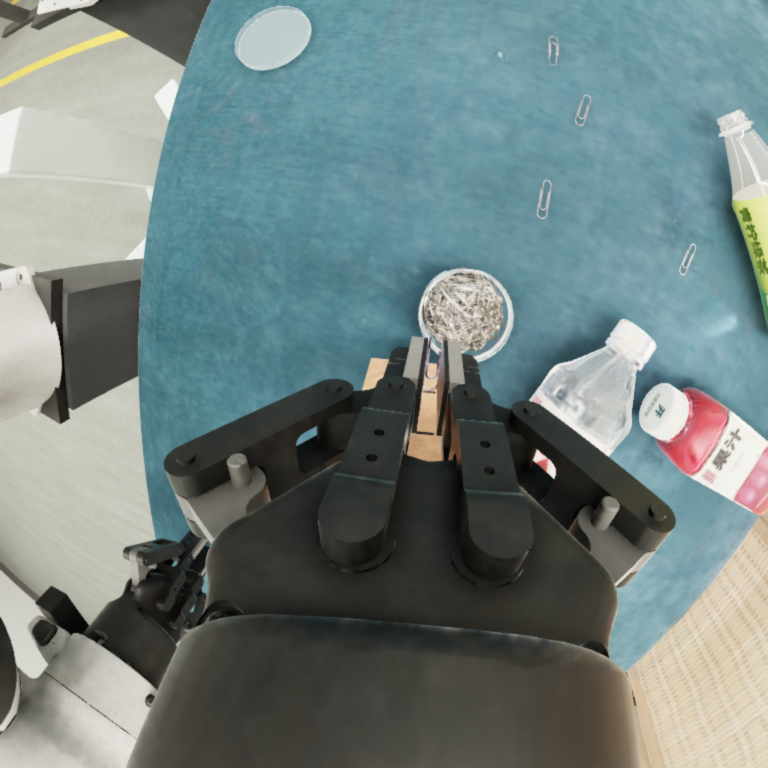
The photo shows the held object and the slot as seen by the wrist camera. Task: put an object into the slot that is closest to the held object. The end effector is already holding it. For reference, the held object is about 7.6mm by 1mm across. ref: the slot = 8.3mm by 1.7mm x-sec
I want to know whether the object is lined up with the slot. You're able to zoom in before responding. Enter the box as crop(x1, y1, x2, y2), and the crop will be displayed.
crop(360, 330, 500, 470)
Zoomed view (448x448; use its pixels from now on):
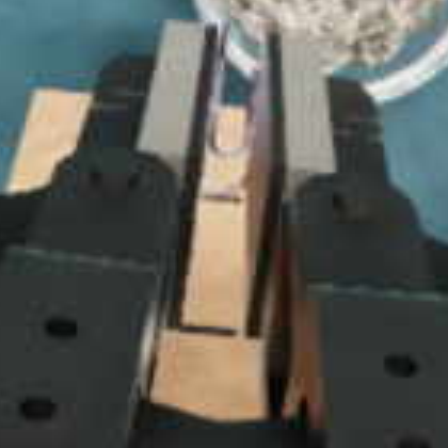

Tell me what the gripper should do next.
It's lined up and straight, so push it straight in.

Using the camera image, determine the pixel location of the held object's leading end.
x=221, y=193

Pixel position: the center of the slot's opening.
x=207, y=330

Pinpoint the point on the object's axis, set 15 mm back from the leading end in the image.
x=233, y=103

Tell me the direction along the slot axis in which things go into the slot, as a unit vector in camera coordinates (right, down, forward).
[-0.02, 0.80, 0.59]

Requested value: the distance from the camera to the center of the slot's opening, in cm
18.6 cm

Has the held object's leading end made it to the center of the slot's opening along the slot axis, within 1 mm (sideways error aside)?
no

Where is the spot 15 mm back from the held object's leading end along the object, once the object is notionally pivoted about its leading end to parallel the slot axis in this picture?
x=231, y=102

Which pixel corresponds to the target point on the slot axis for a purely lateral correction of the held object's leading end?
x=224, y=193

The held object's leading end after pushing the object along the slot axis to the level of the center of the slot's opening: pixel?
x=204, y=329
